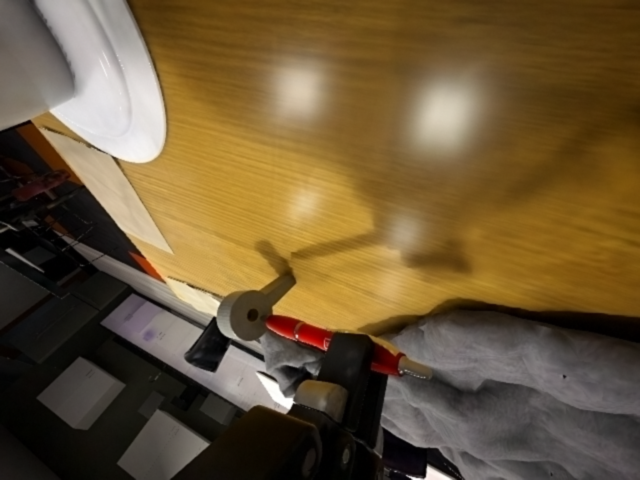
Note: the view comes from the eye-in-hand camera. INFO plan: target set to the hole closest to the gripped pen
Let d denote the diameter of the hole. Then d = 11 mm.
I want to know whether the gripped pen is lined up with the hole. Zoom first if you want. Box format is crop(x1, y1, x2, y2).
crop(210, 270, 310, 370)
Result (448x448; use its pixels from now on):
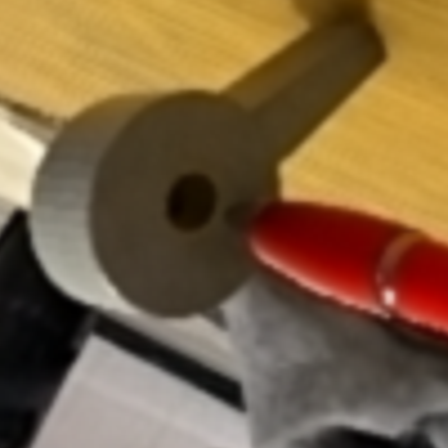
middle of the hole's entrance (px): (192, 202)
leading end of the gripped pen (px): (234, 215)
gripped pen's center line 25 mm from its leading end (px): (309, 240)
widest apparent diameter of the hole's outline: 61 px
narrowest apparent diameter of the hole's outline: 49 px
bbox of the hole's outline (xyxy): [166, 172, 217, 232]
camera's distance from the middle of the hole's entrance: 22.3 cm
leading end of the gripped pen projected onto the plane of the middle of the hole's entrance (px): (198, 212)
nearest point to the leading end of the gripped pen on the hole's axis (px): (228, 205)

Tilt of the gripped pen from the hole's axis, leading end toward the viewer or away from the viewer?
away

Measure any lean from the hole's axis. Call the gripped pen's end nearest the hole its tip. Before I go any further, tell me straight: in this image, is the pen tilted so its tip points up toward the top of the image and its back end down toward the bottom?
Yes

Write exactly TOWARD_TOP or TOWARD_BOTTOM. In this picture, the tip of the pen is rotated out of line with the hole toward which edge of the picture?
TOWARD_TOP

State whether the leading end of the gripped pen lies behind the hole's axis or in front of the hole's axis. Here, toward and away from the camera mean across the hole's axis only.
behind

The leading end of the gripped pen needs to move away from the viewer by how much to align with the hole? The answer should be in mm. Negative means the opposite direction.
-1.6
